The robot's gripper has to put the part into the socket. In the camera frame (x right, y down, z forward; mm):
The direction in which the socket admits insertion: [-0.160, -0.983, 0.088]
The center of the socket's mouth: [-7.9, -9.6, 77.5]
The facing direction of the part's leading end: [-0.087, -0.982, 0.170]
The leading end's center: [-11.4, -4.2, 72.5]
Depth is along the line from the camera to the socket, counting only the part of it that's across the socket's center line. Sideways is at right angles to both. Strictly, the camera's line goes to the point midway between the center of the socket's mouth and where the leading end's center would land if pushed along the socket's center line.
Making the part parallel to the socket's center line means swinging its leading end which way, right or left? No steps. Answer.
Left
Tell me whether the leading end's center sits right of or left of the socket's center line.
Left
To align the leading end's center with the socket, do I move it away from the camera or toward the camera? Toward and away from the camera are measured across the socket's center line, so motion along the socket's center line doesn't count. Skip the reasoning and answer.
Away
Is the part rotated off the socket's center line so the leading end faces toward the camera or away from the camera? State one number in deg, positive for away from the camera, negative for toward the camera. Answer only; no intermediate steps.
4
